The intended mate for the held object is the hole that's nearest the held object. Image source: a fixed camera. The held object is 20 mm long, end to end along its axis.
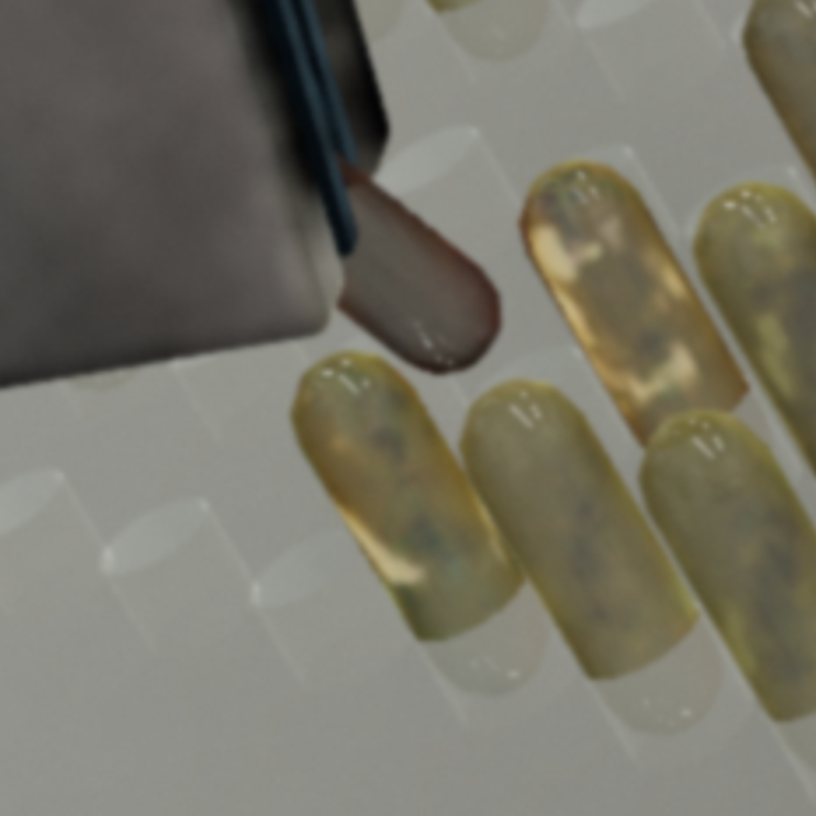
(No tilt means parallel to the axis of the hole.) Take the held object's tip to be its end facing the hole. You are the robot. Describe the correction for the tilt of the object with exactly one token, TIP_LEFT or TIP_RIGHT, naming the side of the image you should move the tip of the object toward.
TIP_LEFT
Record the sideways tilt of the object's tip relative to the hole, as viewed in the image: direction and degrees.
Right, 20.0°
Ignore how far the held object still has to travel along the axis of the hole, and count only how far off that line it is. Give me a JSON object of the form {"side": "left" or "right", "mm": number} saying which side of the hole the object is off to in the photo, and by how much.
{"side": "left", "mm": 0.8}
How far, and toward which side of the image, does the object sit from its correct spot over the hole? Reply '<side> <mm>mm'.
left 0.8mm
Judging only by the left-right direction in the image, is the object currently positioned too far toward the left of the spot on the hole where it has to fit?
Yes
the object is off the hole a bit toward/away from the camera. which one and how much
toward, 2.4 mm
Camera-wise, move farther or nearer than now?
Farther
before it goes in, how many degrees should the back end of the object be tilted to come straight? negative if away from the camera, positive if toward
+7.6°
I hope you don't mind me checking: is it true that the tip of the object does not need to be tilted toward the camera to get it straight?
Yes
